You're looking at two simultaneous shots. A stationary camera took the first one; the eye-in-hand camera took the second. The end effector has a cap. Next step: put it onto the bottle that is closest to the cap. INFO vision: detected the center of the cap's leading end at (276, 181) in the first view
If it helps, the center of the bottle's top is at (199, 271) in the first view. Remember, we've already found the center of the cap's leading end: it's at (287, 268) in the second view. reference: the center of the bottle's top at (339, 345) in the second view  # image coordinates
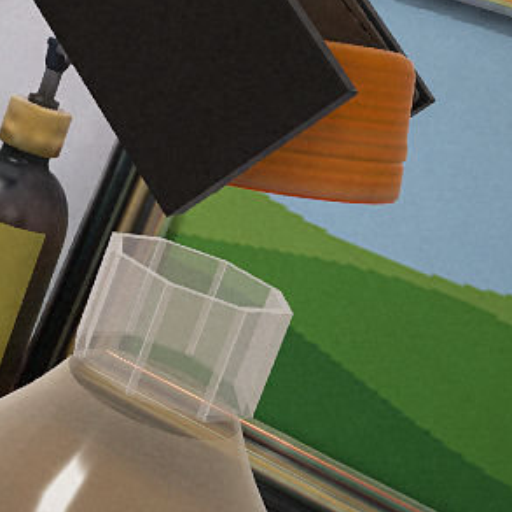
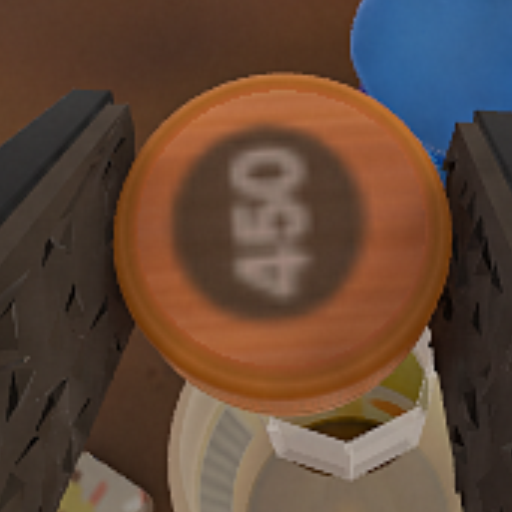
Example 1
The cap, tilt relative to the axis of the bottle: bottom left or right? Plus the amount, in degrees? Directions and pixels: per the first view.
12° right
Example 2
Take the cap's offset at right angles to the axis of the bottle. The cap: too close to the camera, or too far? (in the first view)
Too far
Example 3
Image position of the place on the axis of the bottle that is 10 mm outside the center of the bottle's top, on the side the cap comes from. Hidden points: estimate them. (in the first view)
(226, 201)
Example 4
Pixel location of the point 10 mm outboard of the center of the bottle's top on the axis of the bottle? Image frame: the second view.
(338, 315)
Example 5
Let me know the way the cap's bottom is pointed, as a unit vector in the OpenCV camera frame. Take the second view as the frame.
[0.00, 0.31, 0.95]
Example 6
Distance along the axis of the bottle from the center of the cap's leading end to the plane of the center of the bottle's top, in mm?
14 mm
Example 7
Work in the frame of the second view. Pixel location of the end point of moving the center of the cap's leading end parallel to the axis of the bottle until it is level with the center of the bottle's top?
(296, 316)
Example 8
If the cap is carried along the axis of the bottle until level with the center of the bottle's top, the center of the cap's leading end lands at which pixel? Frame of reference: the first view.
(238, 279)
